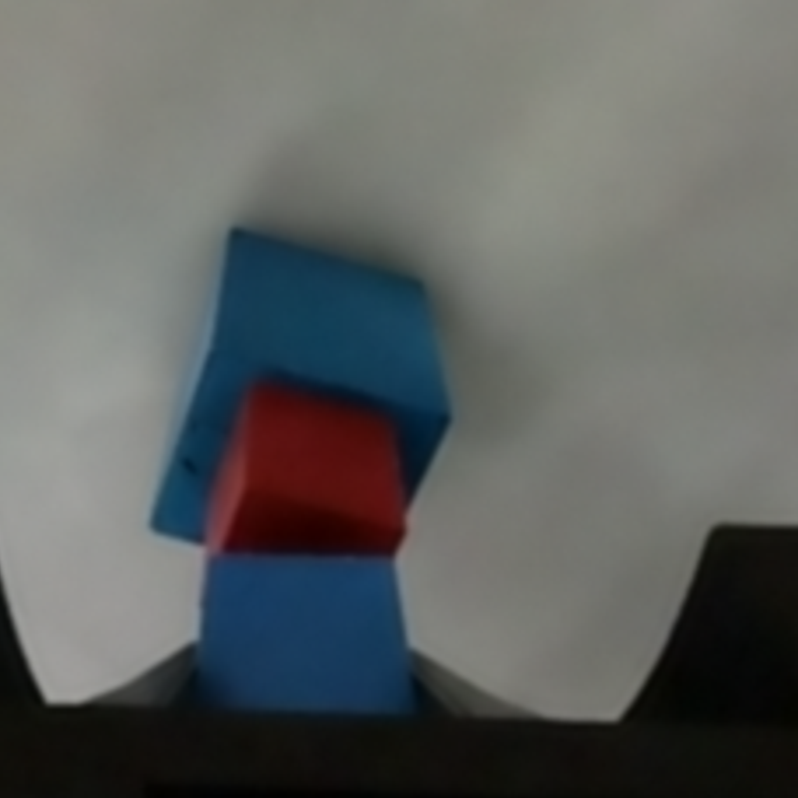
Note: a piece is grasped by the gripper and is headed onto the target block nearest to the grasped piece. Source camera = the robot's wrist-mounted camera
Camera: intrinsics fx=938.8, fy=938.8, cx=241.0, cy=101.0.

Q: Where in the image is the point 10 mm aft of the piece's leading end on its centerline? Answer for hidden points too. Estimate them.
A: (300, 683)
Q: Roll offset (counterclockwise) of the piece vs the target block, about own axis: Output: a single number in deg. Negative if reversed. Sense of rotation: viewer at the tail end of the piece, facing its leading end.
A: +18
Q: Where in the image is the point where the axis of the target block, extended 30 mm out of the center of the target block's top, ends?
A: (299, 748)
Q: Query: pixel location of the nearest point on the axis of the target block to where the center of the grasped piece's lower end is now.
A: (300, 629)
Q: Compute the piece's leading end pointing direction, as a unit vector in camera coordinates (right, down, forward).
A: [0.05, -0.25, 0.97]
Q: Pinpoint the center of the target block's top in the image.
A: (300, 573)
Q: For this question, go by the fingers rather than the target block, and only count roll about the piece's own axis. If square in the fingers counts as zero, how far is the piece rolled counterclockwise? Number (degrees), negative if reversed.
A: +1
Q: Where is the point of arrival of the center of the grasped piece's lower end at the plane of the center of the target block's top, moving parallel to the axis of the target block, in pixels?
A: (300, 574)
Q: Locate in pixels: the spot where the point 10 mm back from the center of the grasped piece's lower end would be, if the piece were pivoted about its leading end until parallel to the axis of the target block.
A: (299, 688)
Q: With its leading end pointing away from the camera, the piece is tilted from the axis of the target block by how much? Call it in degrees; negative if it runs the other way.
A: +6
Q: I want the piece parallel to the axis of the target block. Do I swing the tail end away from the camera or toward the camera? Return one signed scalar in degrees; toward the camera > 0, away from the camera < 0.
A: -6
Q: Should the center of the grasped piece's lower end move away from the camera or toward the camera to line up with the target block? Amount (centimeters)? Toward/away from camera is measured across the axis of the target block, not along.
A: 0.0 cm
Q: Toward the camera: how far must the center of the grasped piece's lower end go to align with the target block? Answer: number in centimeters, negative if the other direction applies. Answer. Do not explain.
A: 0.0
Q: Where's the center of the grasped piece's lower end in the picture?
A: (300, 630)
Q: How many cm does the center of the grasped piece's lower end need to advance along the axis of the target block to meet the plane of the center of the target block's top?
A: 1.1 cm
